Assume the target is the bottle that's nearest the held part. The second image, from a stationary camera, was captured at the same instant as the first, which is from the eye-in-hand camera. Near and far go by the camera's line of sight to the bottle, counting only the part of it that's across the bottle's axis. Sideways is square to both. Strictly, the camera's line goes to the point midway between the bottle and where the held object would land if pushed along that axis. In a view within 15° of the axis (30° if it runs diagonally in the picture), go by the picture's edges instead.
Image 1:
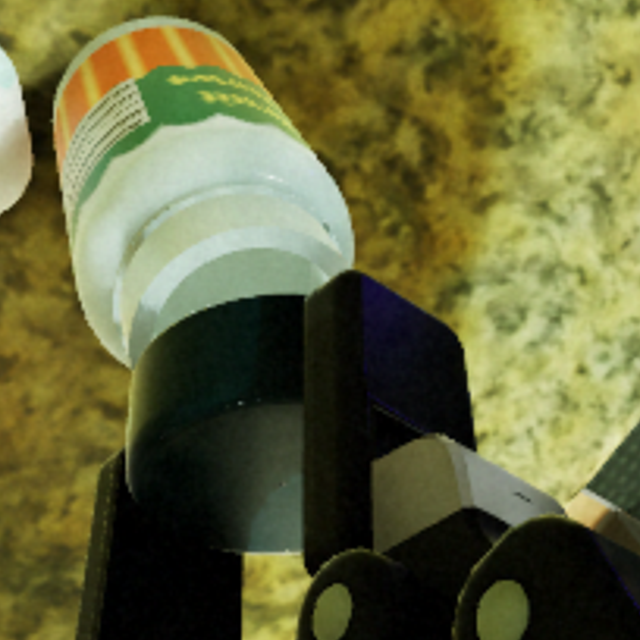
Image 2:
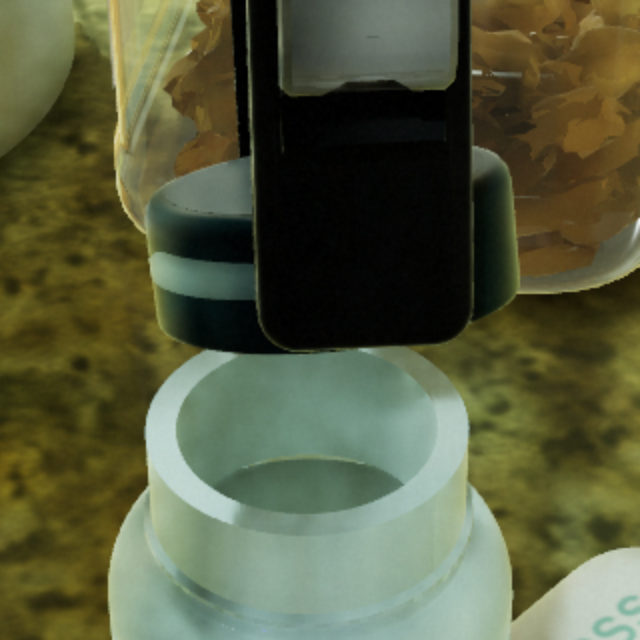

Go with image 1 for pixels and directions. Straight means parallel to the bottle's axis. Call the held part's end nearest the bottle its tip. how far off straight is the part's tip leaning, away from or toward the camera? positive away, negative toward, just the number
-16°
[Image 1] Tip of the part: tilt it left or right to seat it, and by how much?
Left by 17°
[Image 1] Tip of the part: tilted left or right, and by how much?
Right by 17°
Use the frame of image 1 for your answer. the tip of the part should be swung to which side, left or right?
left
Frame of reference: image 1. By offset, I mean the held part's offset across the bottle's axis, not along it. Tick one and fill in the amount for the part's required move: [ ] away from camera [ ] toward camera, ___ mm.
Away from camera, 4.7 mm
